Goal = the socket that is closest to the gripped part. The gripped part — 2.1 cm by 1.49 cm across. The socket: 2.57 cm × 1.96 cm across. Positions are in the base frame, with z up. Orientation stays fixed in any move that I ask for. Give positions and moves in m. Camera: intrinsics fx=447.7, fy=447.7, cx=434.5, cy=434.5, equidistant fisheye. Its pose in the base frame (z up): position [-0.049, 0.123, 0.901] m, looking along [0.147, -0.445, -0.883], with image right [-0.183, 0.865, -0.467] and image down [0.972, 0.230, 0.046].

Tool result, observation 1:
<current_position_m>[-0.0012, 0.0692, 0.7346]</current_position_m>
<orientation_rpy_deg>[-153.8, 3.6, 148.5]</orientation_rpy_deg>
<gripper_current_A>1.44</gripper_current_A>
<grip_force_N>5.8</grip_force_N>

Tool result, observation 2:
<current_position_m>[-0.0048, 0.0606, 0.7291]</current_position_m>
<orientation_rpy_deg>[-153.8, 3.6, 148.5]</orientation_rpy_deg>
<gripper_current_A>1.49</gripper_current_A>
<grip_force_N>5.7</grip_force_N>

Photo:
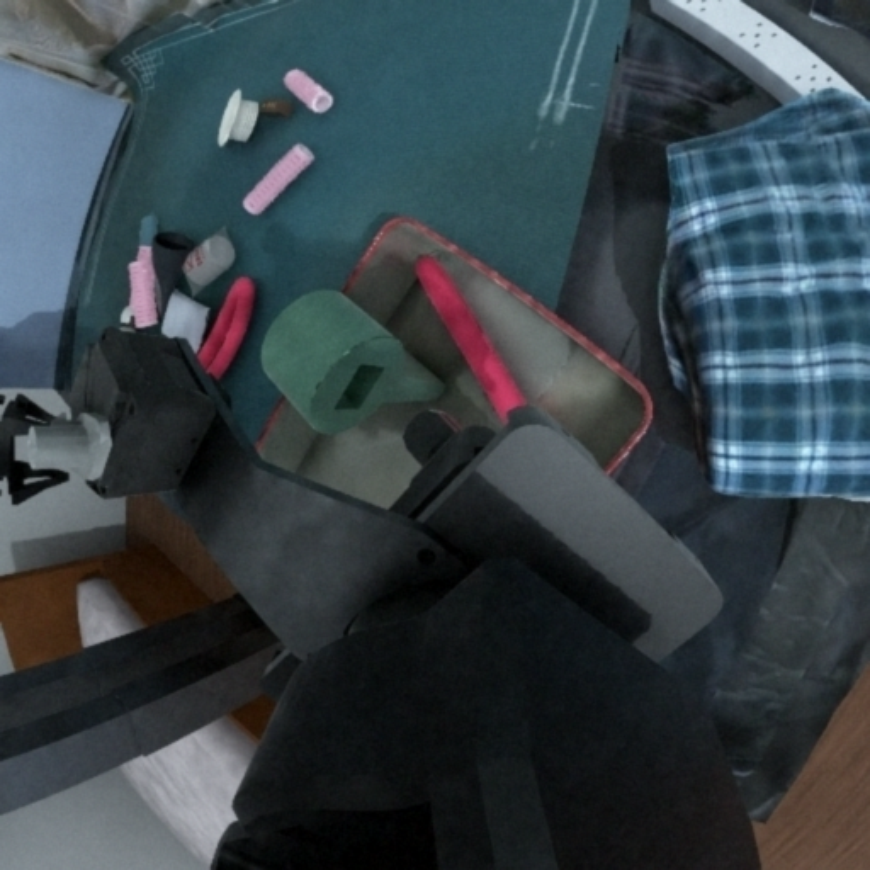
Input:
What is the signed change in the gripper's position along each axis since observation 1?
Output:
[-0.0036, -0.0086, -0.0055]
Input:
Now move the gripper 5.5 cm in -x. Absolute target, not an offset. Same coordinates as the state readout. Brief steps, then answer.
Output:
Now at [-0.0048, 0.0606, 0.7291]
Move by [-0.0550, 0.0000, 0.0000]
x: -0.0048 - 0.0550 = -0.0598
y: 0.0606 + 0.0000 = 0.0606
z: 0.7291 + 0.0000 = 0.7291
=> [-0.0598, 0.0606, 0.7291]
